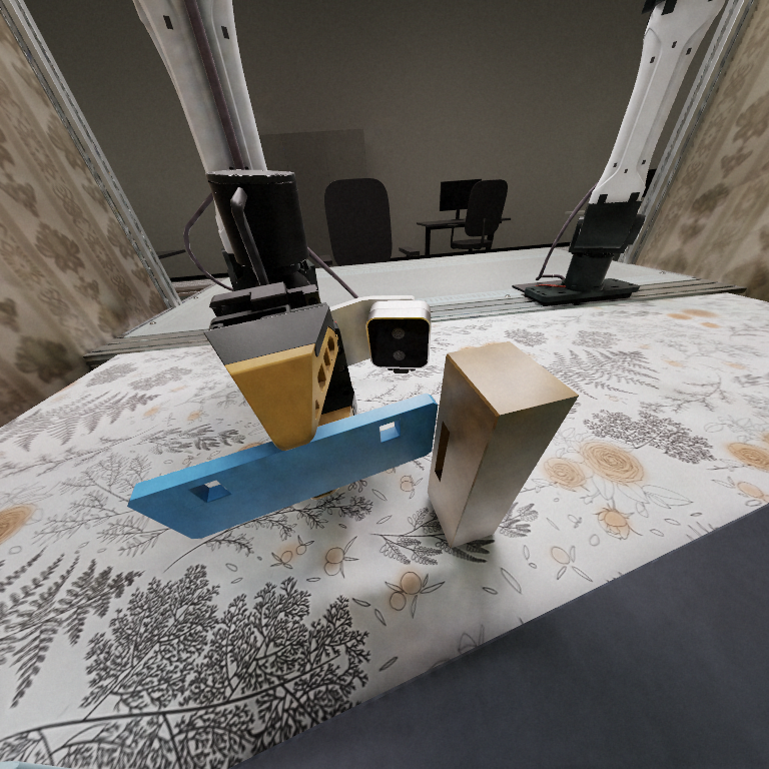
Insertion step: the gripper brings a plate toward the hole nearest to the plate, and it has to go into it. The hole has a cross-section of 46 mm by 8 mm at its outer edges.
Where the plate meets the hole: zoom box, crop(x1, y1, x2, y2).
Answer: crop(50, 290, 520, 760)
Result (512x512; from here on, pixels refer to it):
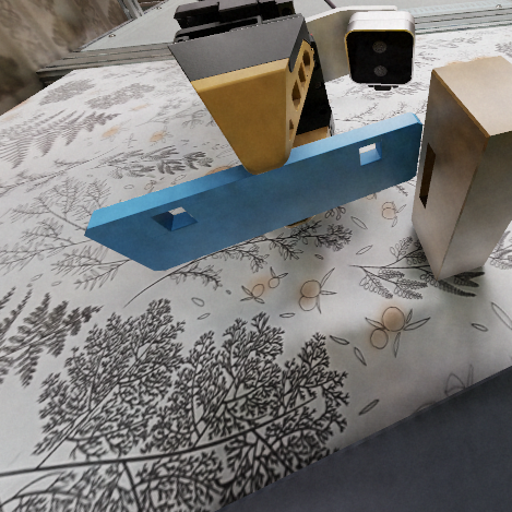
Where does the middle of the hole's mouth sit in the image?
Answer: [426, 178]
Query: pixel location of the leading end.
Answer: [416, 147]
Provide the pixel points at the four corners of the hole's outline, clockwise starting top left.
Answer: [427, 141], [435, 155], [425, 209], [419, 196]
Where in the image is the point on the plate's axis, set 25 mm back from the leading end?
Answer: [367, 164]
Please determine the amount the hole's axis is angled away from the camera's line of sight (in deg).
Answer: 72
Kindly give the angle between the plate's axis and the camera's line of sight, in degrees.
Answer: 71
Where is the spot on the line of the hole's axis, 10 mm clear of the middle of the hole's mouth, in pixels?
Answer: [407, 183]
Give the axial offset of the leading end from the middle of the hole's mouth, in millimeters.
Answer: 3.6
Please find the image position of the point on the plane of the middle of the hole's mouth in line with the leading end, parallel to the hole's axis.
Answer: [423, 145]
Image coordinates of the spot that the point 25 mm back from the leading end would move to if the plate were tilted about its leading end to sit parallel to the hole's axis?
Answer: [365, 159]
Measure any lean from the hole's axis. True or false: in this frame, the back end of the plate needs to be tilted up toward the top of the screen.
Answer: True
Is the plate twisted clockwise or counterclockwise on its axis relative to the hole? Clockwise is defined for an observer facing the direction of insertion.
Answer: clockwise
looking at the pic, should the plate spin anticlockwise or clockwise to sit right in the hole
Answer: anticlockwise
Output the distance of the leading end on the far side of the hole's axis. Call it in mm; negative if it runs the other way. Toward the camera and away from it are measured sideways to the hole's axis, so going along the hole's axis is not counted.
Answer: -9.4
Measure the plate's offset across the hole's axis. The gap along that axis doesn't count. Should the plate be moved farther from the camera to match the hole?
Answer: Yes
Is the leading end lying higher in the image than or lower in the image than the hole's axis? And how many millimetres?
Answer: 15.5 mm higher
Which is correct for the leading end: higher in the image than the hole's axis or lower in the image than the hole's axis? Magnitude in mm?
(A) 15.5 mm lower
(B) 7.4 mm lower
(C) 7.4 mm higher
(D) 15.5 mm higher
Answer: D
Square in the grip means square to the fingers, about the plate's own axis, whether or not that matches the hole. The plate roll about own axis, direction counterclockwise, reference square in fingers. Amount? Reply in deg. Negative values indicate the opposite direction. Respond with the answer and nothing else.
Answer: 0
